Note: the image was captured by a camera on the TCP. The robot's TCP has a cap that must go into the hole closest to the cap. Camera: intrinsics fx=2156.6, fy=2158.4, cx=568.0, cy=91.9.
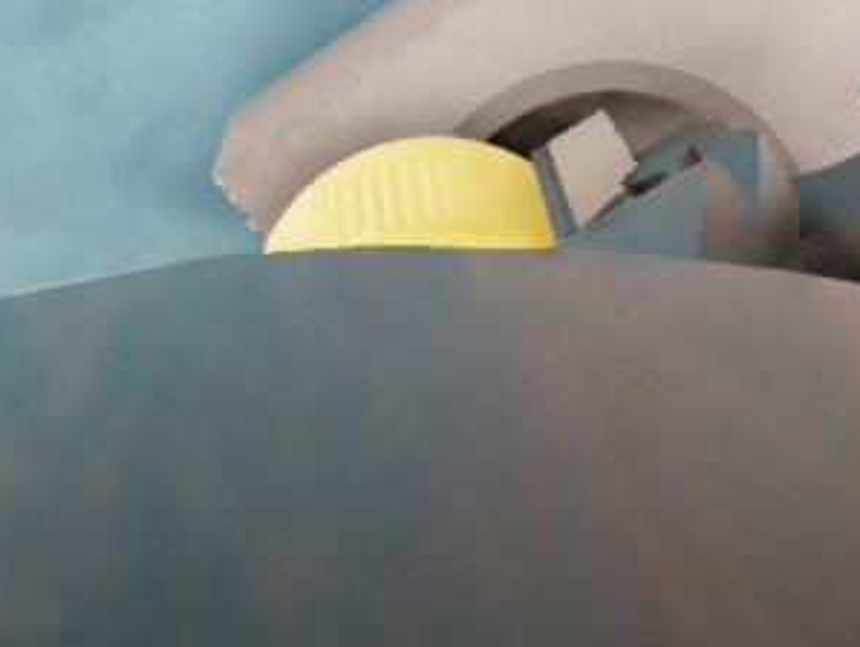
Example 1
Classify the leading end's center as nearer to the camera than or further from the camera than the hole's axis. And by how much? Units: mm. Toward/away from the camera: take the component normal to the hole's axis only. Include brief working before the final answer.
Leading end at (433, 308), hole at (610, 264)
Gap along the axis ≈ 4.4 mm
Pushed straight in, it lands at (433, 289)
Its miss has a component of 6.2 px further from the camera
Scale that way ≈ 11.27 px/mm
Offset = 6.2 / 11.27 = 0.6 mm
So: further, 0.6 mm

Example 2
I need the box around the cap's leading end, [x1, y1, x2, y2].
[252, 137, 609, 473]

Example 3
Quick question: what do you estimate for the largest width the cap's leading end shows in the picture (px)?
359 px

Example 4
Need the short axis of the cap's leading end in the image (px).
333 px

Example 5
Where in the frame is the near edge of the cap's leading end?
(413, 138)

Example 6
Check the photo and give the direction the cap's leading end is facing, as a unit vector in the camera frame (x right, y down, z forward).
[-0.12, -0.26, 0.96]

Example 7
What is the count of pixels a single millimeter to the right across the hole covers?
12.0
